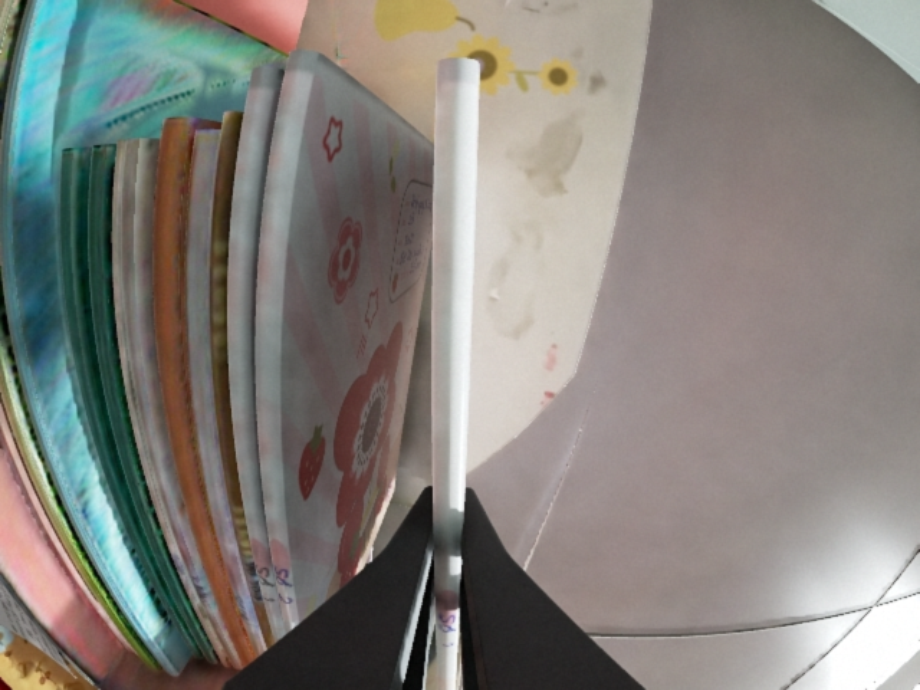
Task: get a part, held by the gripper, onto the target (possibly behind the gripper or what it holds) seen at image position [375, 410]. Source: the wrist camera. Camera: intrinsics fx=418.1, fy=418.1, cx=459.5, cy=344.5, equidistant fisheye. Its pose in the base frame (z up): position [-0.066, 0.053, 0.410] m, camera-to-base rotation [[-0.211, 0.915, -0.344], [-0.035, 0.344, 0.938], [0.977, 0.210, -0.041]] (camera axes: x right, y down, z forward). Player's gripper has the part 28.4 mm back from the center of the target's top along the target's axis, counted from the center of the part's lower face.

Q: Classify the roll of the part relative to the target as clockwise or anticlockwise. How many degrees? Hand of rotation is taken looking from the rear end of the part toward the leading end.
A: 2° anticlockwise
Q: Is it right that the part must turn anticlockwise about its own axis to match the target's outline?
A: No
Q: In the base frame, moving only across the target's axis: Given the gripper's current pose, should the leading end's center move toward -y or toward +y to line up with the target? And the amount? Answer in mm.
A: Can't tell exactly from this view: somewhere between 4.0 mm -y and 6.0 mm +y. I'd look again from closer, or from another side.
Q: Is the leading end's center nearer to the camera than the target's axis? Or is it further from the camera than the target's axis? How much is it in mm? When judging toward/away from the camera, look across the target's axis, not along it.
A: Hard to tell from this view: probably between 9.0 mm nearer and 3.0 mm further. I'd look again from closer, or from another side.
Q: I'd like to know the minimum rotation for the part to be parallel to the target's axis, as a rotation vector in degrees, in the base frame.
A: [-1, 11, 0]
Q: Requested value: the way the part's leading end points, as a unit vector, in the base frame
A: [0.19, 0.02, -0.98]
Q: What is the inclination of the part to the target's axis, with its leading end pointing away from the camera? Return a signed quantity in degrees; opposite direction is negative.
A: -1
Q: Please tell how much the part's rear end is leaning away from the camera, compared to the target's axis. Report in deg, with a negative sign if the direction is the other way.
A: 1
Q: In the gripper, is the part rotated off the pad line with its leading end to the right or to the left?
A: Left
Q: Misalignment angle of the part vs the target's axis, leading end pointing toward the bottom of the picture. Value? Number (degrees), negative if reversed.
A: 11
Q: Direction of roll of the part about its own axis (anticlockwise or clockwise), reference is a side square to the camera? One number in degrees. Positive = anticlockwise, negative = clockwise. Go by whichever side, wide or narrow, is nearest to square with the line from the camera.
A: 32
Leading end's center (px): (445, 424)
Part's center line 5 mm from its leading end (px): (457, 425)
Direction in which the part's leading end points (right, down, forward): [-1.00, -0.03, -0.01]
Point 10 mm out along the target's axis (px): (399, 415)
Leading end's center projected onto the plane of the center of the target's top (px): (375, 408)
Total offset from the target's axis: 1.1 mm
